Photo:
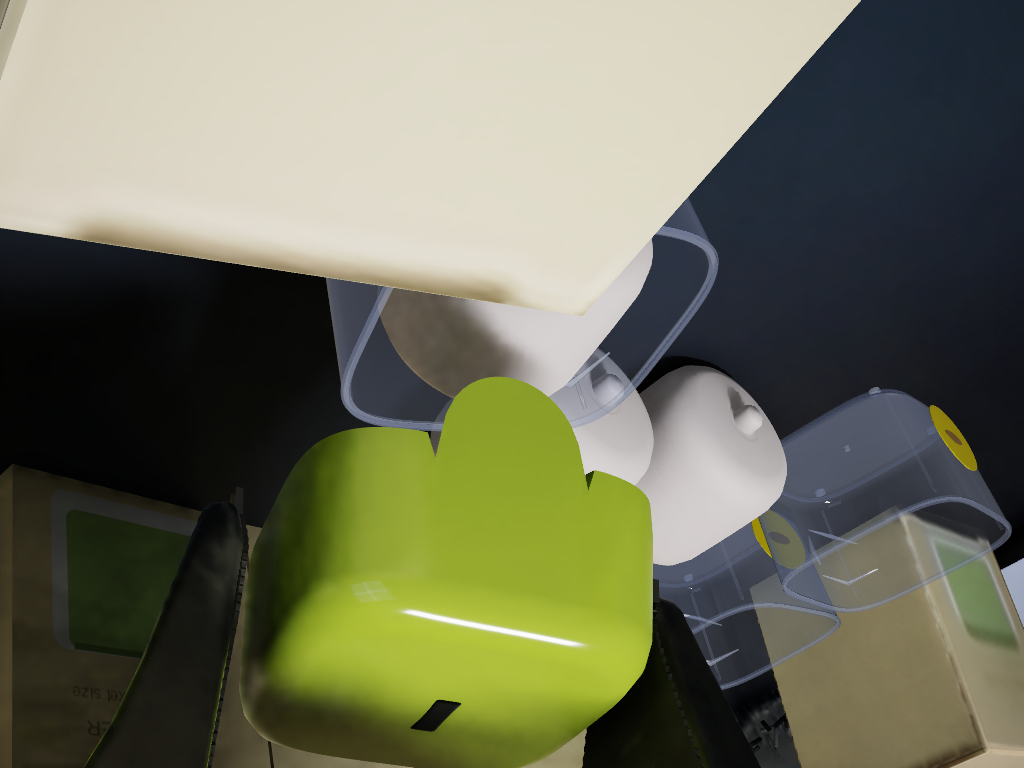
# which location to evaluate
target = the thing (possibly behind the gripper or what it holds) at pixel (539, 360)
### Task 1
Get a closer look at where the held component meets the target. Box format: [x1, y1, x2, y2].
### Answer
[130, 188, 710, 768]
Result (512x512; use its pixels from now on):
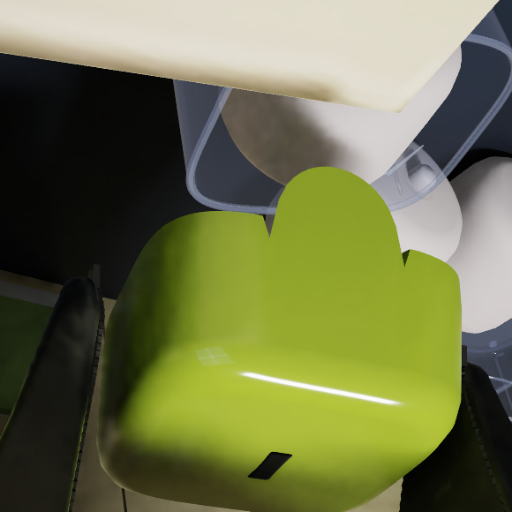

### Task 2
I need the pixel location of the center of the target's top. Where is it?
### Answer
(361, 152)

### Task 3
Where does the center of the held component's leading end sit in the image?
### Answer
(277, 256)

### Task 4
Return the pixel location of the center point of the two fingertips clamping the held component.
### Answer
(271, 343)

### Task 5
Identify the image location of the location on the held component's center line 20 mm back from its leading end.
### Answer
(272, 386)

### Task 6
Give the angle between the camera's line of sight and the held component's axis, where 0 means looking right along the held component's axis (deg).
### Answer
58.3 deg

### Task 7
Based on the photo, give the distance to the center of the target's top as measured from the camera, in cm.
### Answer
16.1 cm

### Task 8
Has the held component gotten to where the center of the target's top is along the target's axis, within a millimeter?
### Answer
no

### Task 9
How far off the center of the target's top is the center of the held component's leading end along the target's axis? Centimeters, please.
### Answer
1.60 cm

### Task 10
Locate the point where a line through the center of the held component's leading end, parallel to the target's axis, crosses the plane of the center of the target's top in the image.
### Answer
(257, 166)

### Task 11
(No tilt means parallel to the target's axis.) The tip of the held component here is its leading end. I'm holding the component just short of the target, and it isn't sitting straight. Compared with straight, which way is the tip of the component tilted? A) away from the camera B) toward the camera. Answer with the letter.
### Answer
A

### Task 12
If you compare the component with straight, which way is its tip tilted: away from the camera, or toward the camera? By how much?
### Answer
Away from the camera, 4.1 degrees

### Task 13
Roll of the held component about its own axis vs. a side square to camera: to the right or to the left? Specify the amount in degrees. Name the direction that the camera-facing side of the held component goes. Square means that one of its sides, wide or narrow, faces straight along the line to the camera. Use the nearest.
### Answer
right, 18.5 deg

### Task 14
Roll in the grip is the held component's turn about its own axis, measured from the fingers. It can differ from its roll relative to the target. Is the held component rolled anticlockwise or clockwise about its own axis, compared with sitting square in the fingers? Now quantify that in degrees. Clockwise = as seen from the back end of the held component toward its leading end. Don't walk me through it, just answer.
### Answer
anticlockwise, 0.2 deg

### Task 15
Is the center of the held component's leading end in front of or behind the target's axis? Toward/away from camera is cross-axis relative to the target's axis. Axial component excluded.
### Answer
in front

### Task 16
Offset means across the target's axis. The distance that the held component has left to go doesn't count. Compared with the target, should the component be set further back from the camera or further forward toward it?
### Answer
Further back

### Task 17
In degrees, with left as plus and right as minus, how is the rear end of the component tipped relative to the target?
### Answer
+12.8°

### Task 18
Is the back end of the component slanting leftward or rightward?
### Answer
It slants leftward.
